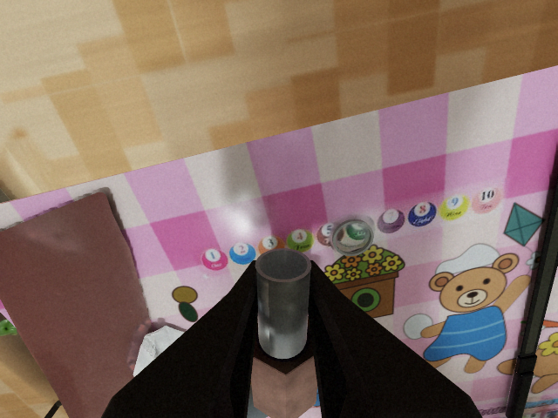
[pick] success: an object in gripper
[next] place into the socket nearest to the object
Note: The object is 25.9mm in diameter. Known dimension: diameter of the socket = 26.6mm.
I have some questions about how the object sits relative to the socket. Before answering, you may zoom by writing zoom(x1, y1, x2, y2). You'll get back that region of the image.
zoom(220, 240, 380, 400)
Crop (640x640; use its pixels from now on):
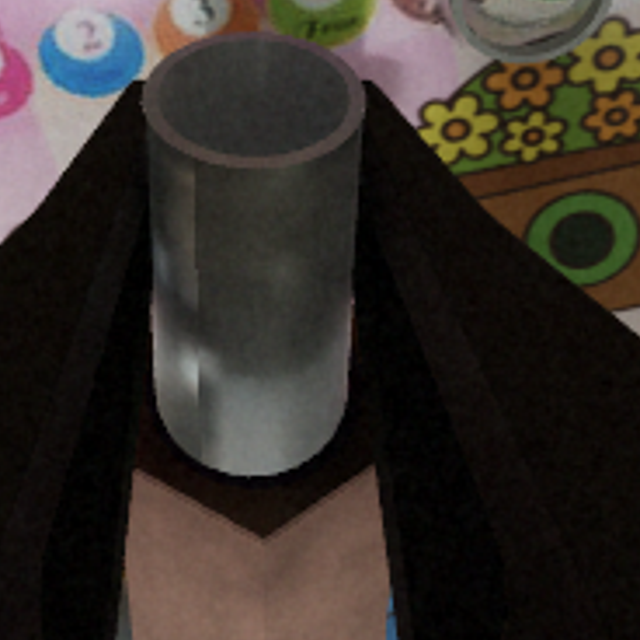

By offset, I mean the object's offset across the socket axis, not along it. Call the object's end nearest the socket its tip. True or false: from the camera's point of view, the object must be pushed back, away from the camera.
True

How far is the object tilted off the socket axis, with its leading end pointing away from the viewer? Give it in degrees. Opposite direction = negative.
-0.9

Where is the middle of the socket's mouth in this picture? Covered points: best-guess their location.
x=254, y=378

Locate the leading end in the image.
x=250, y=381

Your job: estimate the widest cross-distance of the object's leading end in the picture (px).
191

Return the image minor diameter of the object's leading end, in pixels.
172

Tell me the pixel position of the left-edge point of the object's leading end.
x=155, y=380

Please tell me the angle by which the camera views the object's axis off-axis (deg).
38.4

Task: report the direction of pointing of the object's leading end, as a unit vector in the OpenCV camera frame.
[0.00, 0.92, 0.38]

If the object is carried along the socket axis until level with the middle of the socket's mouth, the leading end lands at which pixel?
x=251, y=398

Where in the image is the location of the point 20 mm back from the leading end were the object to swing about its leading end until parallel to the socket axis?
x=249, y=271
